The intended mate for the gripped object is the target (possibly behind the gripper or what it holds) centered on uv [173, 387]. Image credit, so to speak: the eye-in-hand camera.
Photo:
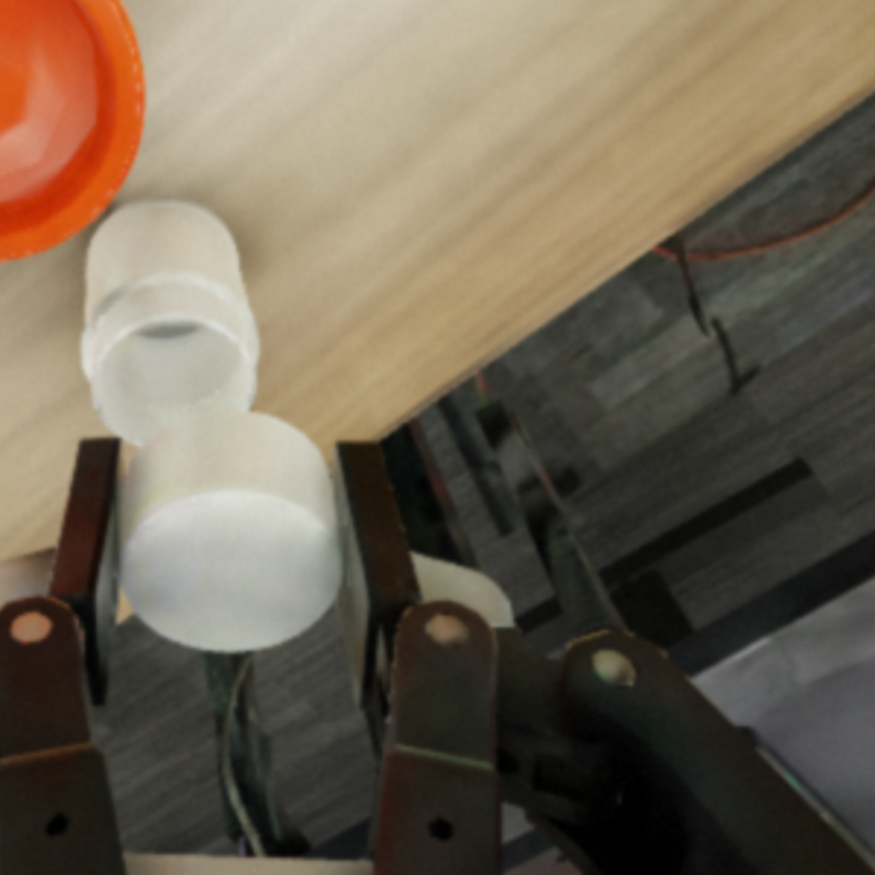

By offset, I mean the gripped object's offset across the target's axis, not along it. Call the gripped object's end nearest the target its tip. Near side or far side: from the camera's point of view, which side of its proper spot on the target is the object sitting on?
Far side
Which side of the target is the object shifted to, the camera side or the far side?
The far side, 3.3 mm.
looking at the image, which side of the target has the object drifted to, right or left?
right
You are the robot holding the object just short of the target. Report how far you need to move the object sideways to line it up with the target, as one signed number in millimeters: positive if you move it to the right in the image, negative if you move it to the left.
-7.1 mm
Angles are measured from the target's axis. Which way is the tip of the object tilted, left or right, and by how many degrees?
Right, 4 degrees
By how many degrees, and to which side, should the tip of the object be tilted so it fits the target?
4° to the left
